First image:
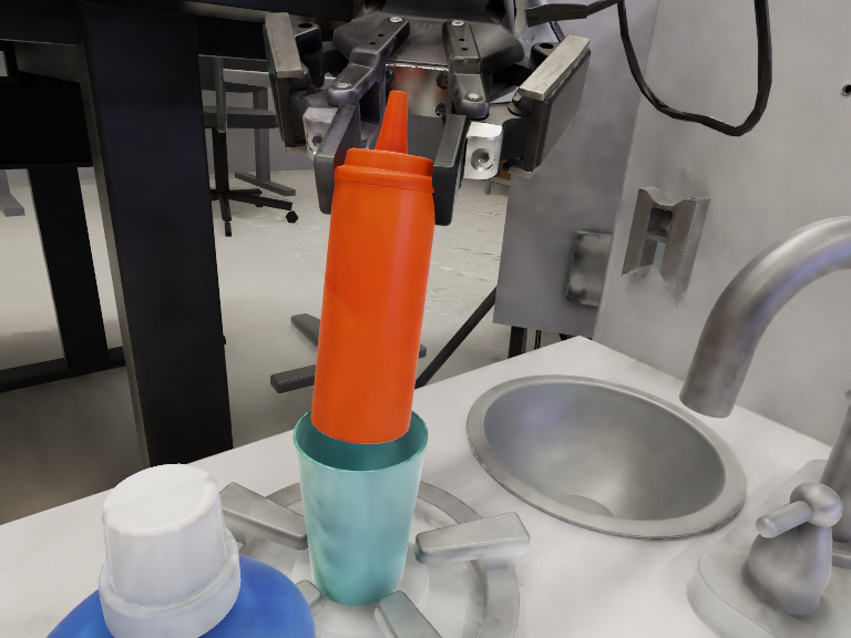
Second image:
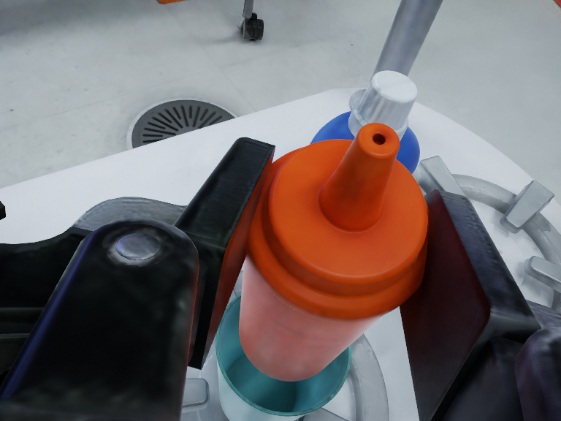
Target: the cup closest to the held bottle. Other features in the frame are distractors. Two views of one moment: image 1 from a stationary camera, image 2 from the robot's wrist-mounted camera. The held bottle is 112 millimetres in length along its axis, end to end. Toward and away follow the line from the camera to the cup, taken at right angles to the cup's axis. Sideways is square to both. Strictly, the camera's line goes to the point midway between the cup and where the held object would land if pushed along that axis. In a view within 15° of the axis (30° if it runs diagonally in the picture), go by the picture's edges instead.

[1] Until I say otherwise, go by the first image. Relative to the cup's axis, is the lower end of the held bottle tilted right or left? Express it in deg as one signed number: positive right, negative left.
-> -4.4

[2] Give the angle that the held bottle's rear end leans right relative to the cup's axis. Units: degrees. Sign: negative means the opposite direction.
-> 4.4

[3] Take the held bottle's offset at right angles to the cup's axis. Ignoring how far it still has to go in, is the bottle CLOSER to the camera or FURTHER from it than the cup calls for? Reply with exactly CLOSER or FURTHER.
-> CLOSER

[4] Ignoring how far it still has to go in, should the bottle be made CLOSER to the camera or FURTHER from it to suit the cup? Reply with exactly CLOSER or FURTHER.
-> FURTHER

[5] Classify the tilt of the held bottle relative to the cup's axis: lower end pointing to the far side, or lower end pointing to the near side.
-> Near side

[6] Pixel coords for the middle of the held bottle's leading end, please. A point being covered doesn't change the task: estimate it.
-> [360, 422]

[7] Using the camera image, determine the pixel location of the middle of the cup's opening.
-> [361, 430]

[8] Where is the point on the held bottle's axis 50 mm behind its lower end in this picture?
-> [376, 285]

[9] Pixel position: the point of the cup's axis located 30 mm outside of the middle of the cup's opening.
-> [363, 357]

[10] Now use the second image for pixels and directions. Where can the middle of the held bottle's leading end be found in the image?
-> [289, 328]

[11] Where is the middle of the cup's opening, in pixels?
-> [284, 342]

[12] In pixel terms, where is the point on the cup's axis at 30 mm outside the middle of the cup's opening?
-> [302, 307]

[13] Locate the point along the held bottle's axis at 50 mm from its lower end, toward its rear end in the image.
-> [310, 283]

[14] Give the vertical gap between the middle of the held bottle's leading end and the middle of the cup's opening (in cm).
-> 0.5 cm

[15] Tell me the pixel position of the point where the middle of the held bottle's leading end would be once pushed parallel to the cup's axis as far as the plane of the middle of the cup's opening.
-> [286, 334]

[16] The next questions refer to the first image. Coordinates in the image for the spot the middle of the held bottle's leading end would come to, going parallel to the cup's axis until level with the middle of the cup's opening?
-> [360, 435]

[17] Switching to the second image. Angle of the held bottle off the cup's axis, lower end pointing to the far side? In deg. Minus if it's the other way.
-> 9.9

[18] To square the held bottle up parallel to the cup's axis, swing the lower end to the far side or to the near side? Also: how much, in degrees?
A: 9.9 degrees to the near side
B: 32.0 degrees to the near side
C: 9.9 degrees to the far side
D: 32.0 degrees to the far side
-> A
